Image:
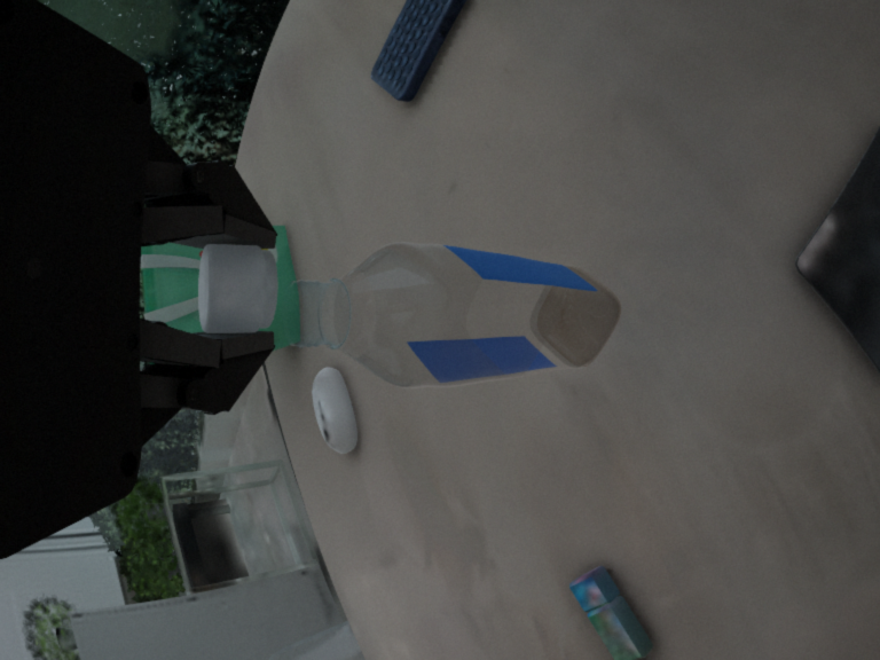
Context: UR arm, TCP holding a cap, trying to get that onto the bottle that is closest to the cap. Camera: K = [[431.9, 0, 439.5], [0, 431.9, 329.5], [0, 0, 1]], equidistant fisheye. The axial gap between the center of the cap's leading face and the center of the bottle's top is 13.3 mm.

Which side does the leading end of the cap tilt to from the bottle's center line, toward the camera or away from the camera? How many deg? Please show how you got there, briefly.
If it were straight, the cap would be seen about 73° from end-on
It's seen about 74° from end-on
Its back end leans 74 - 73 = 1° away from the camera, so its leading end points toward the camera
Final answer: Toward, 1 degree
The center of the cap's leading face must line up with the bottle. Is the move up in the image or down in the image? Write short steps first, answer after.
Leading end at (266, 289), bottle at (296, 313)
Gap along the axis ≈ 13.3 mm
Pushed straight on, it lands at (299, 290)
Its miss has a component of 23.7 px up in the image
Scale that way ≈ 2.58 px/mm
Offset = 23.7 / 2.58 = 9.2 mm
Final answer: Down
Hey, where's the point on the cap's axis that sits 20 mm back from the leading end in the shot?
(214, 288)
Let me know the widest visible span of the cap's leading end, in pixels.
78 px
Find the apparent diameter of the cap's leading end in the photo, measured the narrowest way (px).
21 px
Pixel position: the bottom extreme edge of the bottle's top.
(296, 347)
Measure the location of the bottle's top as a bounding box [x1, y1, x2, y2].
[285, 279, 309, 347]
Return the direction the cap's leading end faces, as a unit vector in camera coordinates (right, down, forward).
[0.78, -0.02, 0.63]
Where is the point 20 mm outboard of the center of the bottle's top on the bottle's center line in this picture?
(247, 313)
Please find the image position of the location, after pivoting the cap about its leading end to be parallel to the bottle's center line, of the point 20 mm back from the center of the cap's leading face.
(215, 288)
